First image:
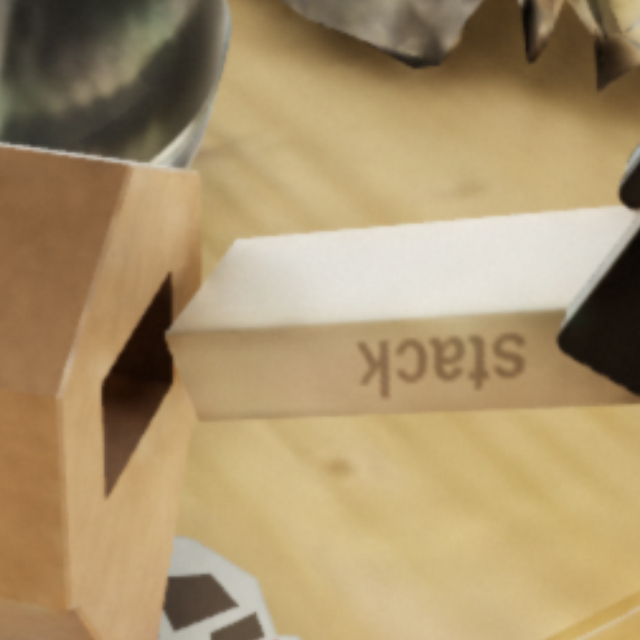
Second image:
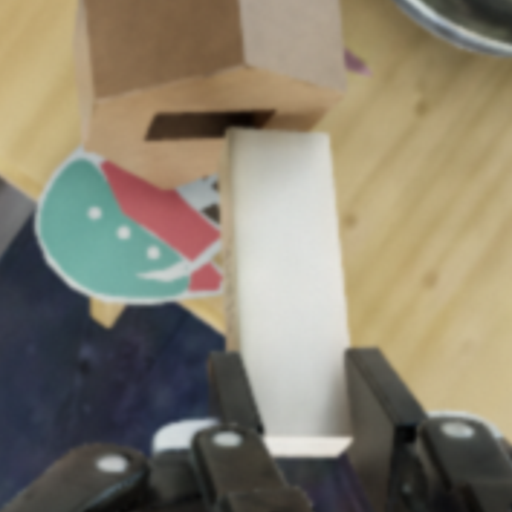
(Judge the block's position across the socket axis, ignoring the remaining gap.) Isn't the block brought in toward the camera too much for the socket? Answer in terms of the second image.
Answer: No

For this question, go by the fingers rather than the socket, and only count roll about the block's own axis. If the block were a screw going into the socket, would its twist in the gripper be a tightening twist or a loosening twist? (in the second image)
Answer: It would be a tightening twist of 6.2 degrees.

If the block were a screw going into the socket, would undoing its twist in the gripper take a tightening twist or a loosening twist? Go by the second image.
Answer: It would take a loosening twist of 6.2 degrees.

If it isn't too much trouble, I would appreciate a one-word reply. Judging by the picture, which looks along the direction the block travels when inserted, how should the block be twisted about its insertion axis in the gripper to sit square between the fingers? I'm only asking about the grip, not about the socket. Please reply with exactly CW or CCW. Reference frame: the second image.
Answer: CCW

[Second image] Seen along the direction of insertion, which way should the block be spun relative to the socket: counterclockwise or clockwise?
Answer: It should be spun clockwise.

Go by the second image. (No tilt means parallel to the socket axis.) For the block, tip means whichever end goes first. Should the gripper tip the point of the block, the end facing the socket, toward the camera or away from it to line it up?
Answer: Toward the camera

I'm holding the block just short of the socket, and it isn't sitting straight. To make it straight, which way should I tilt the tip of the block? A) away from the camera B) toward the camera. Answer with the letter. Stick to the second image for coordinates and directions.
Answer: B

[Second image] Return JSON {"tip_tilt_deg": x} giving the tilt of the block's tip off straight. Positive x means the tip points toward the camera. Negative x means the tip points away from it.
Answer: {"tip_tilt_deg": -20.3}

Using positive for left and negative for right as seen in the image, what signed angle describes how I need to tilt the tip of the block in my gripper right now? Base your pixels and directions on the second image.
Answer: 1.9°

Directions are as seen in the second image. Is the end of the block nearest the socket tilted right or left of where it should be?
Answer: right

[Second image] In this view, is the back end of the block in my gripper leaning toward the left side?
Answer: Yes

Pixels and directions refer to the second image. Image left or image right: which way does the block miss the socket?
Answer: Image right

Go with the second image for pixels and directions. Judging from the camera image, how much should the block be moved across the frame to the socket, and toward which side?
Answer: 14.4 mm toward the left

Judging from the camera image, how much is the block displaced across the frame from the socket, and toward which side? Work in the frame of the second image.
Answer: 14.4 mm toward the right
